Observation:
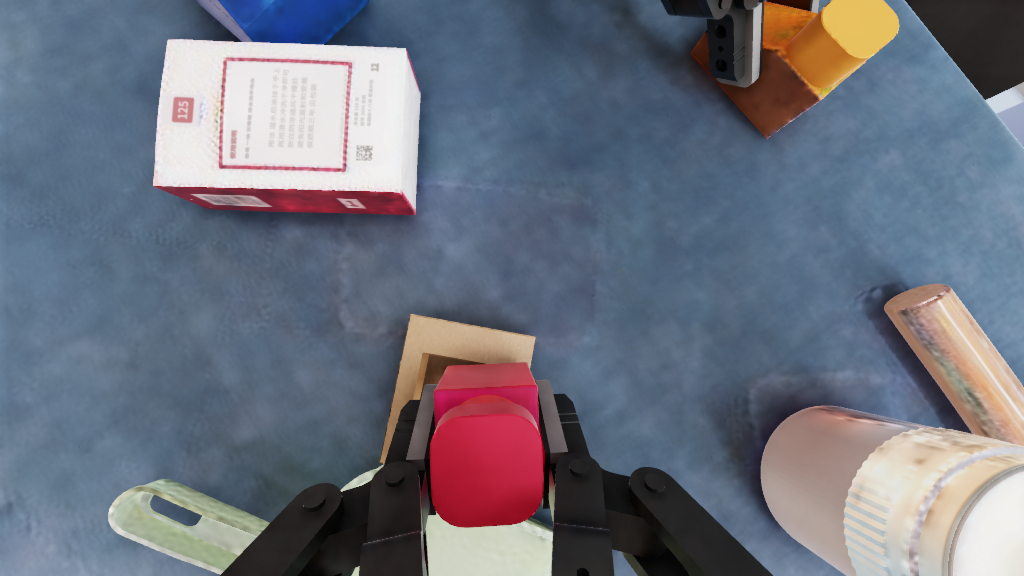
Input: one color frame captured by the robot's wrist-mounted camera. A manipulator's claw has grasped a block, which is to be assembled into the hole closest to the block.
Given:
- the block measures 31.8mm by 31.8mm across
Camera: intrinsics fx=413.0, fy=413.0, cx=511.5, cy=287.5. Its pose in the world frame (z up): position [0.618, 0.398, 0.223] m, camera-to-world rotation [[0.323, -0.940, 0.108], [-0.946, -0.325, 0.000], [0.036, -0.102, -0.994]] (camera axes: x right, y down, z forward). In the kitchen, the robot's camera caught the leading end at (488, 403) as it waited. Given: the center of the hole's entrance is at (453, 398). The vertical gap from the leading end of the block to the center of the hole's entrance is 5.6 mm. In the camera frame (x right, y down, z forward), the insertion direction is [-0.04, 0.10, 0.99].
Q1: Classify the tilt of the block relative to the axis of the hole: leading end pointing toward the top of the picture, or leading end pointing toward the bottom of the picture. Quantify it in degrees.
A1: 6° up

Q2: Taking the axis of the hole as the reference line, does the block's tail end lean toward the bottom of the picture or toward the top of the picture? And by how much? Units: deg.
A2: 6° down

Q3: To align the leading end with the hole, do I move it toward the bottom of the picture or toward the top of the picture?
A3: up

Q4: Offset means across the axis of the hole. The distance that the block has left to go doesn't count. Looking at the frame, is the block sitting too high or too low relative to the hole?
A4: Too low

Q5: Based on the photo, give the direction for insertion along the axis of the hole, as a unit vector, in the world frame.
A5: [0.00, 0.00, -1.00]

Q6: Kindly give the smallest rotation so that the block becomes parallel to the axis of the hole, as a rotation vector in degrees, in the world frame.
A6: [-3, 6, 0]

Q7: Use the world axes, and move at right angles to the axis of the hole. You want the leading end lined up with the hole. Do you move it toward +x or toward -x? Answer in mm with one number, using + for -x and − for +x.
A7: 4

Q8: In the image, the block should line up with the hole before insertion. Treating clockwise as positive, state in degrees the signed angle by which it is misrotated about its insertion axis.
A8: -13°

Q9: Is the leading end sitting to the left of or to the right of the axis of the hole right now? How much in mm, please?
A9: 14 mm right

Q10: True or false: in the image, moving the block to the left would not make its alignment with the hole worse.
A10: True

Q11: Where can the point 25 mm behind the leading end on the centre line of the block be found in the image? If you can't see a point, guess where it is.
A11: (488, 425)

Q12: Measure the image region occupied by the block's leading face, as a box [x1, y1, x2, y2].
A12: [446, 361, 530, 446]

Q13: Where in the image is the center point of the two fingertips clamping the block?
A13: (488, 413)

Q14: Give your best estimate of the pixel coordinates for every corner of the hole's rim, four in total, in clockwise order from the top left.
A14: (422, 352), (500, 366), (485, 446), (406, 432)

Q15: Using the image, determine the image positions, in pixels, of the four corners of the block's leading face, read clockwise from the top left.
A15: (446, 365), (527, 361), (530, 441), (450, 446)

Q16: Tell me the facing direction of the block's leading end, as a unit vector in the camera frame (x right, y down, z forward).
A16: [-0.05, -0.01, 1.00]

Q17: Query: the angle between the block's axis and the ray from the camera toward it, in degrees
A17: 16

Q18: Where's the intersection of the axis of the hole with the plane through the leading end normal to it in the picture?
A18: (452, 401)

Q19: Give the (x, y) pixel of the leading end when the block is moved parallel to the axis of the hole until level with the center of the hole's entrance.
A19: (489, 401)

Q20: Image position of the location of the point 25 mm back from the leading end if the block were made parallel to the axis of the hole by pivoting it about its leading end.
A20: (487, 417)
